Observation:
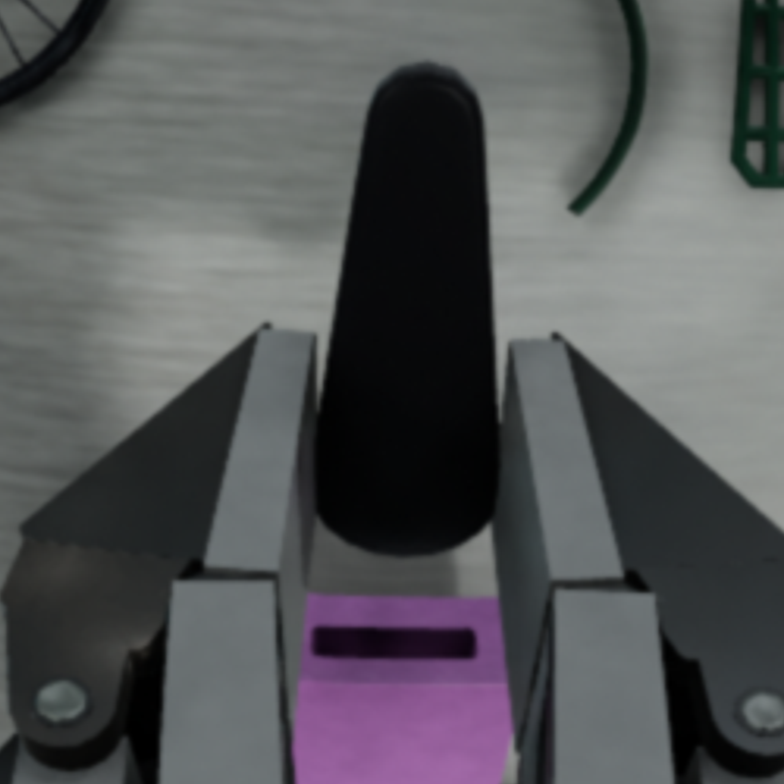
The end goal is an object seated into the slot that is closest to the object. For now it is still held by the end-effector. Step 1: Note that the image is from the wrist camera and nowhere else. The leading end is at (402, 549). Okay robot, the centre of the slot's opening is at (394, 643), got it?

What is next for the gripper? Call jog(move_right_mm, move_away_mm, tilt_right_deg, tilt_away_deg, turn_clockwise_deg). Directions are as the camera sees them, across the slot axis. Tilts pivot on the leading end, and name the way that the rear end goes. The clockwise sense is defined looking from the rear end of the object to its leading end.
jog(-0.1, 7.9, 1, 4, -2)
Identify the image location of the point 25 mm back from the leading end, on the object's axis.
(408, 404)
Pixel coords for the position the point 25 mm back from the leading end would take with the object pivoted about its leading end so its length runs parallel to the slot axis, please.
(414, 394)
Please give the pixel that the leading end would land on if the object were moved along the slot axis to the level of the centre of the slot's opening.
(392, 682)
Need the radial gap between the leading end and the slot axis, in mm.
7.9 mm
